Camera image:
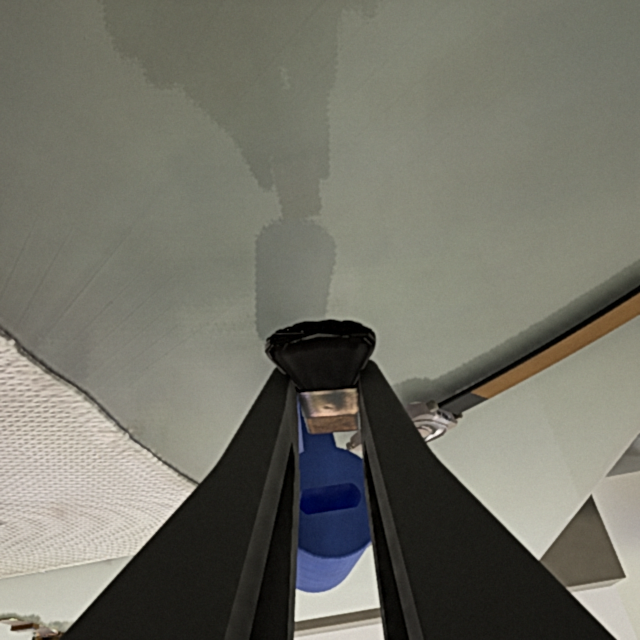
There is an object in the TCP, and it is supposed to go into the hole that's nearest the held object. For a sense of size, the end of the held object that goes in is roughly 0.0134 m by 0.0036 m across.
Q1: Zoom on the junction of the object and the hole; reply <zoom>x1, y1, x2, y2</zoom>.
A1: <zoom>240, 270, 510, 540</zoom>
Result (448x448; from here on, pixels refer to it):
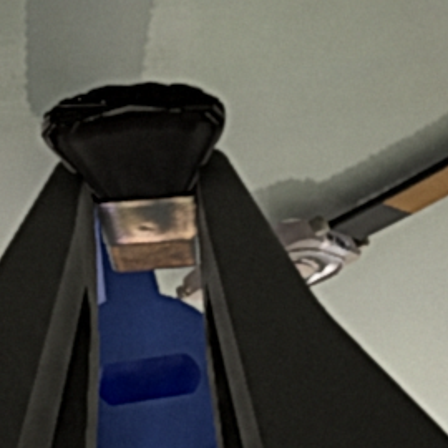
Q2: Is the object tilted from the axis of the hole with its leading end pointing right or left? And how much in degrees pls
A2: right, 10 degrees
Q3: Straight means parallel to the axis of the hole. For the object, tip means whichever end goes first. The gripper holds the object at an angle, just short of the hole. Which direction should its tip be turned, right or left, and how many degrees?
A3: Left, 10 degrees
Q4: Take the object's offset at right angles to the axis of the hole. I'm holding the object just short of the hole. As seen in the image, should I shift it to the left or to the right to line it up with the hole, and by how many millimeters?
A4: To the right, 4 mm
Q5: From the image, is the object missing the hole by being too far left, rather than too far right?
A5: Yes
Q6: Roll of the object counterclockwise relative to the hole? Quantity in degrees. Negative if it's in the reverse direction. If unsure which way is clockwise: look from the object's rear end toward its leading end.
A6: -8
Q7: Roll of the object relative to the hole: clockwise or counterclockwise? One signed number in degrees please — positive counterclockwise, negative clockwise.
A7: -8
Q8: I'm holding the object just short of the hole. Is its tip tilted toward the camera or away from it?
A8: Away from the camera.
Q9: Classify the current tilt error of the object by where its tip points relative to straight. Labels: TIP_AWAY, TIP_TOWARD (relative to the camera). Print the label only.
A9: TIP_AWAY
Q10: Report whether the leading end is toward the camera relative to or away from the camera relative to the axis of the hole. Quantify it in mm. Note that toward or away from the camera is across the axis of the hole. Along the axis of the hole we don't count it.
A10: away, 8 mm
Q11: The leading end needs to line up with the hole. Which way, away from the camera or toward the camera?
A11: toward
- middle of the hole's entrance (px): (148, 378)
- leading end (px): (156, 261)
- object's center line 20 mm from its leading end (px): (144, 193)
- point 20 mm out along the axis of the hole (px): (165, 331)
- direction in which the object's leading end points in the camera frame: [0.09, 0.57, 0.82]
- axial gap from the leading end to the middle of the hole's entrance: 23 mm
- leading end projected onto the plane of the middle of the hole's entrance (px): (139, 321)
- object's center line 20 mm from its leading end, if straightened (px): (175, 190)
